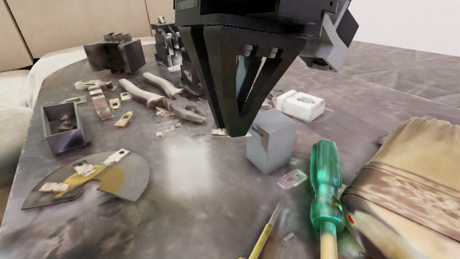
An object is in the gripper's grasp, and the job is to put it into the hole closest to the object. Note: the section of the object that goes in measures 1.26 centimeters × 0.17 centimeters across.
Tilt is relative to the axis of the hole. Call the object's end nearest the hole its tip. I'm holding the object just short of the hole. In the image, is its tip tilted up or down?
Down
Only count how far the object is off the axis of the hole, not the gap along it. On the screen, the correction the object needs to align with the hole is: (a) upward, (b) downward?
(b) downward
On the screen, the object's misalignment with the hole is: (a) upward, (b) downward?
(a) upward
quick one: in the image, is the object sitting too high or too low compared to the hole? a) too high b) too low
a
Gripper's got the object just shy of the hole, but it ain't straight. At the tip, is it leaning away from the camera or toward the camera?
Away
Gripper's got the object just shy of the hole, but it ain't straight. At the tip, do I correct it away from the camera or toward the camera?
Toward
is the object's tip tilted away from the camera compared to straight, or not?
yes
